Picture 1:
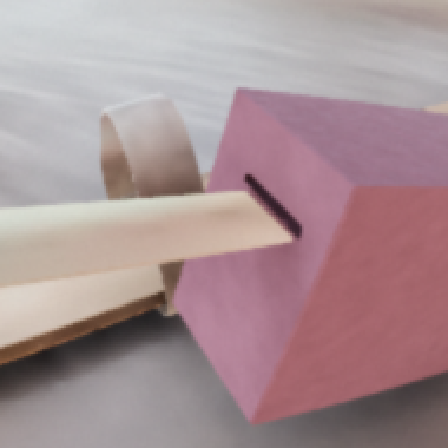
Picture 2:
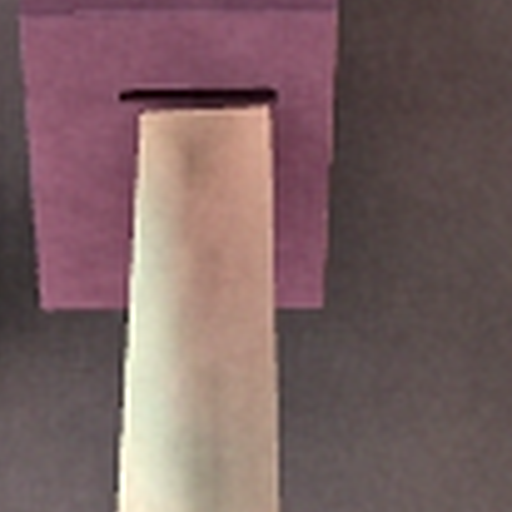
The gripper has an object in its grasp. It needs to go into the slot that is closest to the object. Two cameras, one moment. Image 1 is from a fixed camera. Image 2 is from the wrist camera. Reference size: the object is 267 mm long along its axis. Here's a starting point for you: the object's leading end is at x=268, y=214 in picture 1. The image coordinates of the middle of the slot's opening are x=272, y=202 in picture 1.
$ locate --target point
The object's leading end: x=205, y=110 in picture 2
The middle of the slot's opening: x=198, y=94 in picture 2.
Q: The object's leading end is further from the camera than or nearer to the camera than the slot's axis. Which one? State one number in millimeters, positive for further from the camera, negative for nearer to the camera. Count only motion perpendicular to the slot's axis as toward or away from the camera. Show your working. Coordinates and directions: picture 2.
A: Picture 2: leading end at x=205, y=110, slot at x=198, y=94
Picture 1: leading end at x=268, y=214, slot at x=272, y=202
Let g be the gap along the axis, d the offset away from picture 2's camera, and s the offset to the right in picture 2
s ≈ 0.7 mm
In picture 2 it looks 1.4 mm out along the axis: 0.73 g + 0.69 d = 1.4
In picture 1 it looks 1.6 mm across the axis (down is positive): 0.84 d + 0.54 s = 1.6
Solving: g = 0.5 mm, d = 1.5 mm
Final answer: 1.5

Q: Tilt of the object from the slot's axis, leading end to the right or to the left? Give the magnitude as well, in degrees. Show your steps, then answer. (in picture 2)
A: Leading end at x=205, y=110
30 mm back along its center line: x=203, y=385
If it were straight, that would be at x=202, y=367
The difference has a component of 1.7 px to the right
At about 11.2 px/mm, that's 1.7 / 11.2 = 0.2 mm
Its back end leans asin(0.2 / 30) = 0° that way
Final answer: 0 degrees

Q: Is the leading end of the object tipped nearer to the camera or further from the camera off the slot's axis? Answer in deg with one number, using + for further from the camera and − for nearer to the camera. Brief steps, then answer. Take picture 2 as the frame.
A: Leading end at x=205, y=110
30 mm back along its center line: x=203, y=385
If it were straight, that would be at x=202, y=367
The difference has a component of 19.6 px further from the camera
At about 7.16 px/mm, that's 19.6 / 7.16 = 2.7 mm
Its back end leans asin(2.7 / 30) = 5° that way, so its leading end points nearer to the camera
Final answer: -5
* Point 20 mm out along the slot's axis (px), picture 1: x=133, y=203
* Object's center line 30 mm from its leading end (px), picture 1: x=44, y=239
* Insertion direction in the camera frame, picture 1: [0.86, 0.00, 0.51]
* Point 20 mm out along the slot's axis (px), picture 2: x=196, y=263
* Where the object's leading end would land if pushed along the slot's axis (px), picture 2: x=205, y=106
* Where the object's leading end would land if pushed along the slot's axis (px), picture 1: x=271, y=214
